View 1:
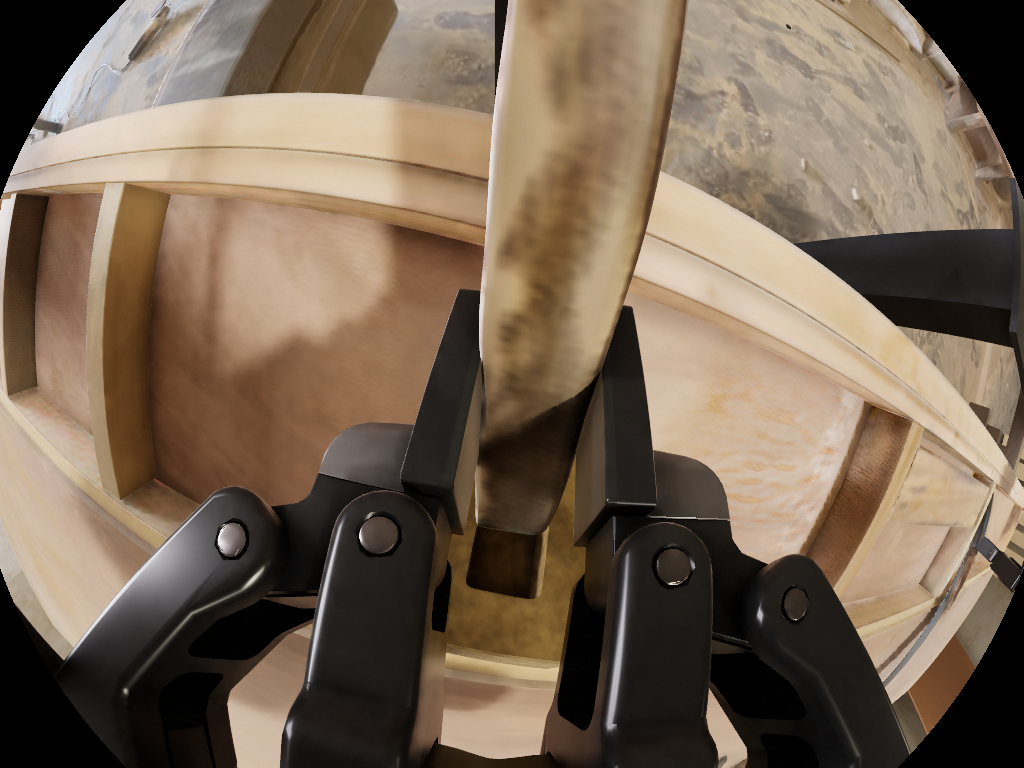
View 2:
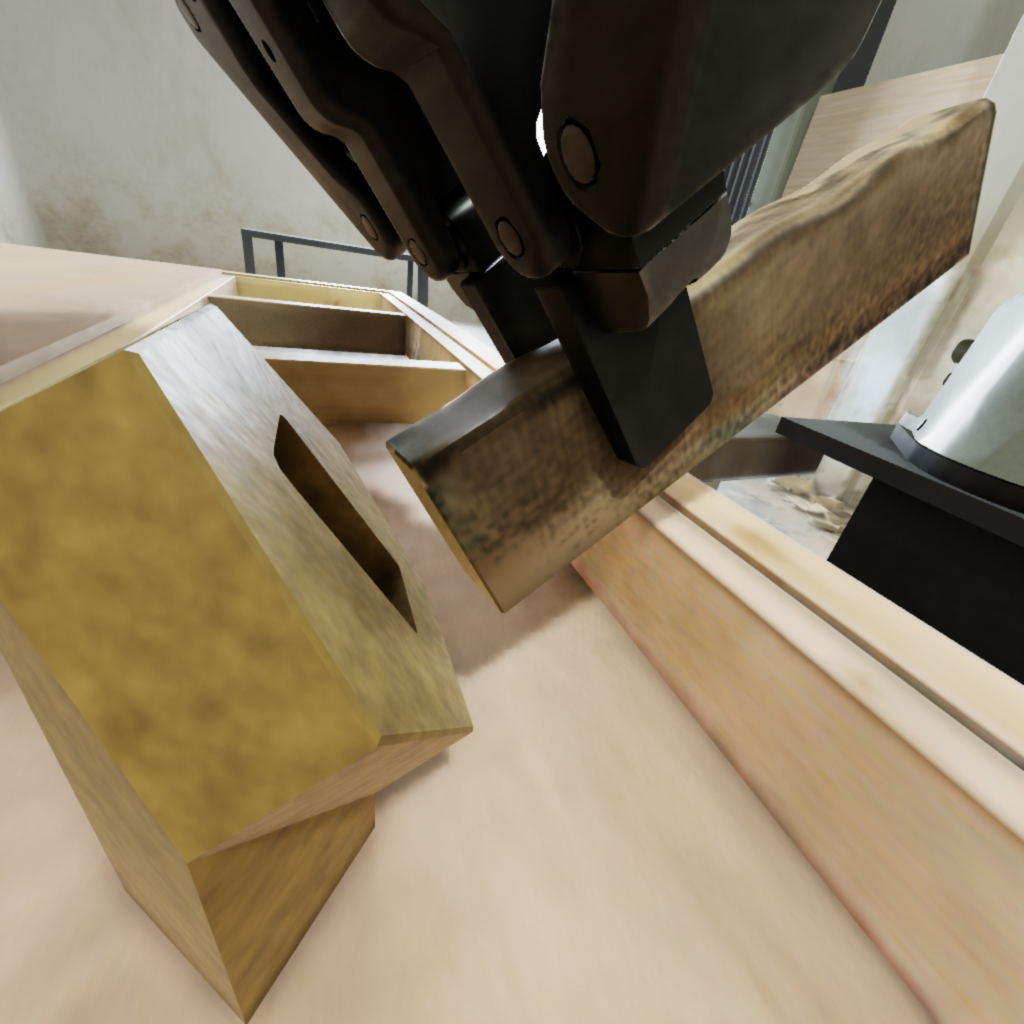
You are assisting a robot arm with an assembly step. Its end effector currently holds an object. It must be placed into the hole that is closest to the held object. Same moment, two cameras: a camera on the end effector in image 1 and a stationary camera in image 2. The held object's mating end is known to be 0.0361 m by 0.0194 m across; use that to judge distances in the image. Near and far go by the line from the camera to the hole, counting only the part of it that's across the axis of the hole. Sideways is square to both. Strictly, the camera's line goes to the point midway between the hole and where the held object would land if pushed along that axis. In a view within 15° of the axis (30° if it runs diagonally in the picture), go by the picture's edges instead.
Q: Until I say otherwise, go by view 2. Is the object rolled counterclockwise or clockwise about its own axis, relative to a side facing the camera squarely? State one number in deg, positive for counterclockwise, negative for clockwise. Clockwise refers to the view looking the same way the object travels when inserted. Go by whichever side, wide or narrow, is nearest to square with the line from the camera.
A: 33

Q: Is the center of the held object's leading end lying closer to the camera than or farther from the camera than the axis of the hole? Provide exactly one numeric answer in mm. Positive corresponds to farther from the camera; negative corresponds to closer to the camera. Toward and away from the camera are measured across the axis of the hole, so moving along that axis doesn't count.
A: 8.5

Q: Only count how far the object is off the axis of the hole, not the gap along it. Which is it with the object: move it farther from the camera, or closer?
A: Move it closer to the camera, 8.5 mm.

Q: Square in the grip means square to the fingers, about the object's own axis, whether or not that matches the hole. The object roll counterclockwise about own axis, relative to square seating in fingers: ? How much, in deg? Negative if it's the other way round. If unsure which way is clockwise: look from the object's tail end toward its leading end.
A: -3

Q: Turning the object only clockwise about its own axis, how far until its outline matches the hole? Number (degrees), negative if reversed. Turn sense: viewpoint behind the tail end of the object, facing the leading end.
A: 0

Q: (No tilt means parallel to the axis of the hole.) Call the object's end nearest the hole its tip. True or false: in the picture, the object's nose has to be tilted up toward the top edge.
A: True

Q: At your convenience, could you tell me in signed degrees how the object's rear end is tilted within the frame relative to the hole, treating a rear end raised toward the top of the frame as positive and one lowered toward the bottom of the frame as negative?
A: +4°

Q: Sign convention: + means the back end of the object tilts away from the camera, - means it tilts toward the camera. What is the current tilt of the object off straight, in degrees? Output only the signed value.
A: +8
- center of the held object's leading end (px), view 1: [520, 475]
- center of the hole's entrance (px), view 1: [512, 532]
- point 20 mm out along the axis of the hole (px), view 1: [533, 502]
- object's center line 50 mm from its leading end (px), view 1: [547, 322]
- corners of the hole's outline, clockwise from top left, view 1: [488, 470], [552, 487], [541, 601], [463, 585]
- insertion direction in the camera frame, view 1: [-0.25, 0.70, 0.67]
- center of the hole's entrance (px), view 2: [351, 526]
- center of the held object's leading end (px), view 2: [444, 531]
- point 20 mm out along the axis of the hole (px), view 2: [455, 467]
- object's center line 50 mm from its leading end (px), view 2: [636, 397]
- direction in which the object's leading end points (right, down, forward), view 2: [-0.79, 0.57, -0.23]
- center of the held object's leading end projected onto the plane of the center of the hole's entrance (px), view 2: [386, 564]
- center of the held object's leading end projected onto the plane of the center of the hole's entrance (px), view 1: [509, 496]
